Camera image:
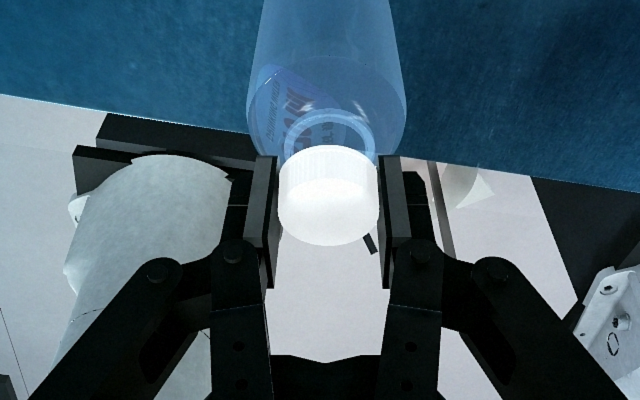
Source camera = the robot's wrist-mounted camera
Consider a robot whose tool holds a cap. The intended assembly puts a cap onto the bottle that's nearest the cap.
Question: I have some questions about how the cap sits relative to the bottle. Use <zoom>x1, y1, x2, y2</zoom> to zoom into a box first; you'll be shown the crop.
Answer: <zoom>210, 80, 410, 280</zoom>
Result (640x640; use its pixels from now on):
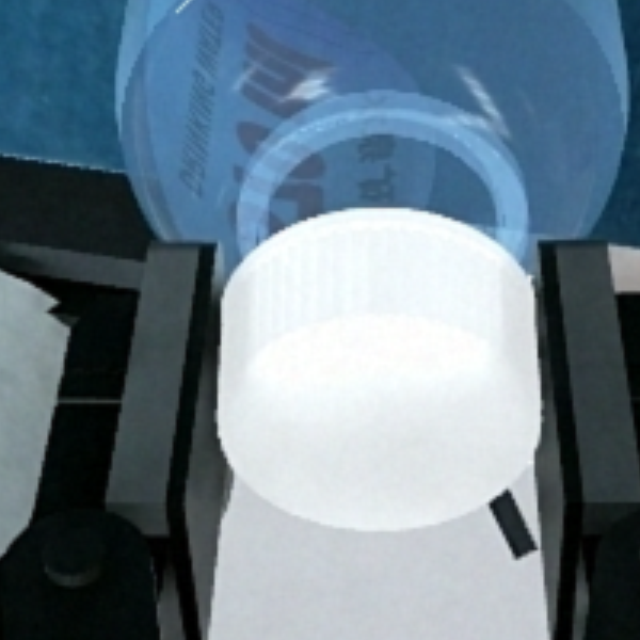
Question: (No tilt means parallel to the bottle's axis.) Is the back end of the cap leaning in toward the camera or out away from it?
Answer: away
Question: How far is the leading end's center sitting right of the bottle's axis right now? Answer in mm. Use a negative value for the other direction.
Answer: -0.4
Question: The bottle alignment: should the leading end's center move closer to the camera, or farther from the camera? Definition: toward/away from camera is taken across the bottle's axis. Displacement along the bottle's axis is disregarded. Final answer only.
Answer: farther
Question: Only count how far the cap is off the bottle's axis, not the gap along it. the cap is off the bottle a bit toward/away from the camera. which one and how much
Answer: toward, 2.0 mm
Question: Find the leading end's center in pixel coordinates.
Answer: [378, 323]
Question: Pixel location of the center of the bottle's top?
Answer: [382, 231]
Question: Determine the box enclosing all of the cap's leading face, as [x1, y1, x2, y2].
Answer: [219, 206, 538, 427]
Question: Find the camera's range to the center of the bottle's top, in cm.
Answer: 20.2 cm
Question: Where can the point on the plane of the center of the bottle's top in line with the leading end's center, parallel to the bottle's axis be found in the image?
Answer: [378, 216]
